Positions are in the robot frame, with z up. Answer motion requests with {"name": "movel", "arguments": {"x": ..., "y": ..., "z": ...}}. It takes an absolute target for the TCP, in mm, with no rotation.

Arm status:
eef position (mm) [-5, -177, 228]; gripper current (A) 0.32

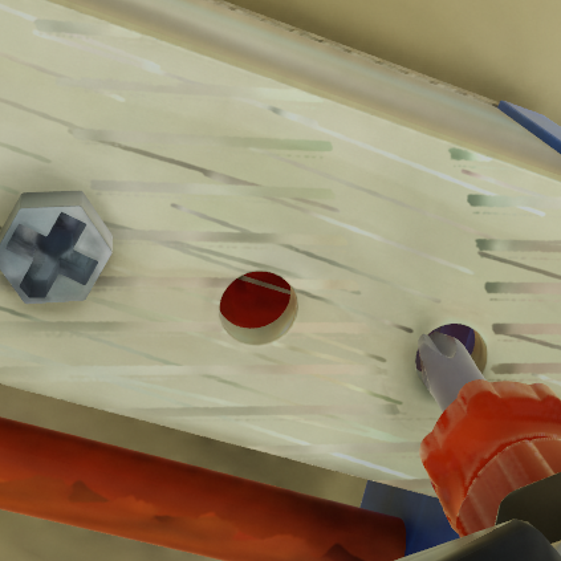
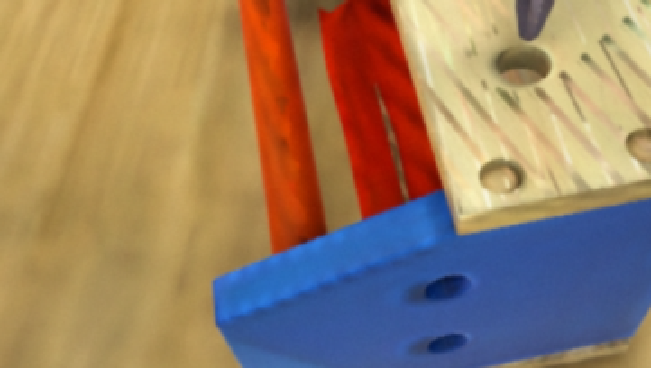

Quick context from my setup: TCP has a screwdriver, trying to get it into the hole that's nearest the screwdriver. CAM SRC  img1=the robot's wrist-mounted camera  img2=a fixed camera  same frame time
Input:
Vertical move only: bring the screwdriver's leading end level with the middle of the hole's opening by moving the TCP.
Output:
{"name": "movel", "arguments": {"x": -5, "y": -177, "z": 225}}

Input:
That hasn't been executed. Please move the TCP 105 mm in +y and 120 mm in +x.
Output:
{"name": "movel", "arguments": {"x": 115, "y": -72, "z": 228}}
